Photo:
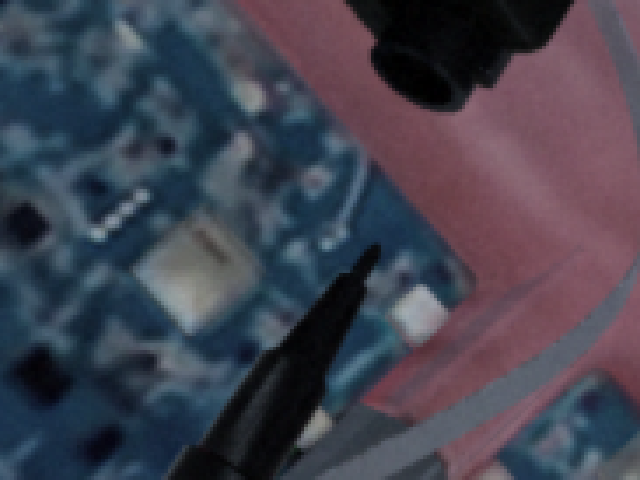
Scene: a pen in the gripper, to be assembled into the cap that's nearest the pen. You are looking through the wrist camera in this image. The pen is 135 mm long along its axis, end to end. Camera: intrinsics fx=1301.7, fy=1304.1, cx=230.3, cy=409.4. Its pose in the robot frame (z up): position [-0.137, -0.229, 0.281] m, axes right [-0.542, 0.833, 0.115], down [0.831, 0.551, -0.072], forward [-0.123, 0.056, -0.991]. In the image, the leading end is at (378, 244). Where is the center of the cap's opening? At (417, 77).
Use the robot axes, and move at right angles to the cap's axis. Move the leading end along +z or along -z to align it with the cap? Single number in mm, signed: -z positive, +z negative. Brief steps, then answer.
Move right ≈ -5.8 mm, along [0.00, 1.00, 0.06]
Move farther from the camera ≈ 2.1 mm, along [0.03, 0.06, -1.00]
z: -5.8 × 0.06 + 2.1 × -1.0 = -2.4 mm
=> 2.4

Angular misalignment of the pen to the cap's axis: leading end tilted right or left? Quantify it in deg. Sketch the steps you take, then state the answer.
Leading end at (378, 244)
20 mm back along its center line: (266, 415)
If it were straight, that would be at (268, 416)
The difference has a component of 2.2 px left
At about 10.6 px/mm, that's 2.2 / 10.6 = 0.2 mm
Its tail end leans asin(0.2 / 20) = 1° that way, so its leading end points right
=> 1° right

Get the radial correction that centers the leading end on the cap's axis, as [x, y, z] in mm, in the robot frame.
[0.1, -5.6, -2.4]

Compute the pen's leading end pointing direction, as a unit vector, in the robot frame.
[-1.00, 0.01, -0.02]

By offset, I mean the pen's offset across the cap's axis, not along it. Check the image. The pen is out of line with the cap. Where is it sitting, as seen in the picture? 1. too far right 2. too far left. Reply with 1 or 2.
1

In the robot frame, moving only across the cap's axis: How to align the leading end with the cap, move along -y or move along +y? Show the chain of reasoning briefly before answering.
Move right ≈ -5.8 mm, along [0.00, 1.00, 0.06]
Move farther from the camera ≈ 2.1 mm, along [0.03, 0.06, -1.00]
y: -5.8 × 1.0 + 2.1 × 0.06 = -5.7 mm
=> -y

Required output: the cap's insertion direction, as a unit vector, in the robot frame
[-1.00, 0.00, -0.03]
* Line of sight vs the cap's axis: 65°
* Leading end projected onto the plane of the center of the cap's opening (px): (470, 101)
